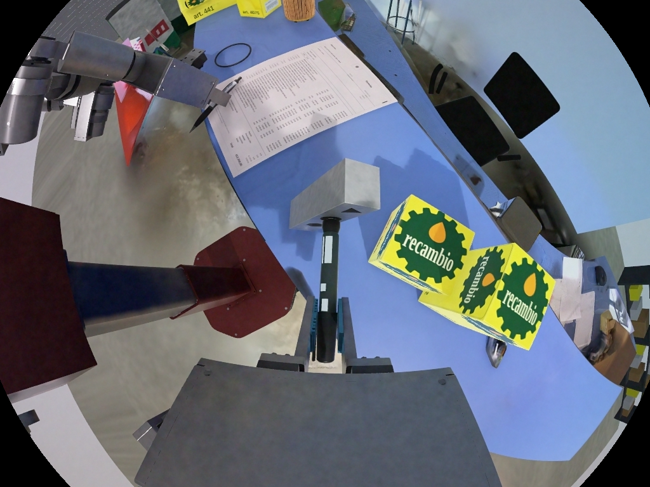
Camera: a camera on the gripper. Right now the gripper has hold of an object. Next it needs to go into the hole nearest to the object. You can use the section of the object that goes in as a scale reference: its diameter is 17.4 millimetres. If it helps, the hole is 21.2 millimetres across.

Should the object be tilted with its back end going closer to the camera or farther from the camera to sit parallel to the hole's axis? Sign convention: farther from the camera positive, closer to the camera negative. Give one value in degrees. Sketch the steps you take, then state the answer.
If it were straight, the object would be seen about 78° from end-on
It's seen about 68° from end-on
Its back end leans 78 - 68 = 10° closer to the camera, so its leading end points farther from the camera
Final answer: +10
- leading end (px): (331,220)
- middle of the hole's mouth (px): (330,218)
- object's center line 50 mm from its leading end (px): (329,271)
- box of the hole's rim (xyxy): [319, 216, 341, 221]
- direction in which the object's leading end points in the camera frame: [0.04, -0.96, 0.28]
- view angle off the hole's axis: 78°
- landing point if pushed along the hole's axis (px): (331,219)
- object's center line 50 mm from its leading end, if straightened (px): (329,272)
